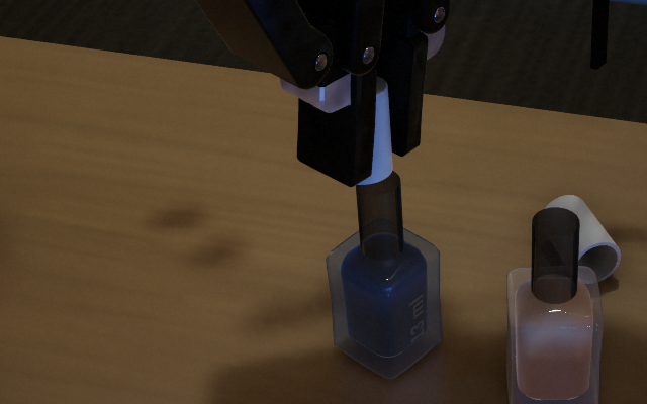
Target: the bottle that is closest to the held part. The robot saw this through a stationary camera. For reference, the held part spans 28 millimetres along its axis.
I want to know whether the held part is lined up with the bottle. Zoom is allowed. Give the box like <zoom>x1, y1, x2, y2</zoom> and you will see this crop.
<zoom>320, 110, 440, 230</zoom>
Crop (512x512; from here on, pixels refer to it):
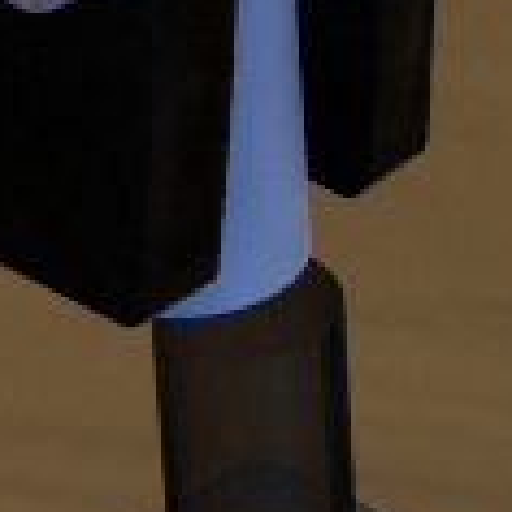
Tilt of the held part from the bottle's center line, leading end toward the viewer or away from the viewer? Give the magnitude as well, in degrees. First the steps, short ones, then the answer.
Leading end at (183, 254)
10 mm back along its center line: (175, 126)
If it were straight, that would be at (174, 136)
The difference has a component of 10.7 px away from the viewer
At about 8.79 px/mm, that's 10.7 / 8.79 = 1.2 mm
Its top leans asin(1.2 / 10) = 7° that way, so its leading end points toward the viewer
Answer: 7° toward
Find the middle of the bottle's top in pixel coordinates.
(246, 302)
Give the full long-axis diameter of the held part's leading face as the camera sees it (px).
255
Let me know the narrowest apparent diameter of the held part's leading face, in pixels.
127
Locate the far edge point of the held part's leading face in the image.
(179, 192)
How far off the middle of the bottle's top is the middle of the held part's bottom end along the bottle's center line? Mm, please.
4.6 mm
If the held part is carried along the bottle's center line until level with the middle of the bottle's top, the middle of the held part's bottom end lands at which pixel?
(187, 308)
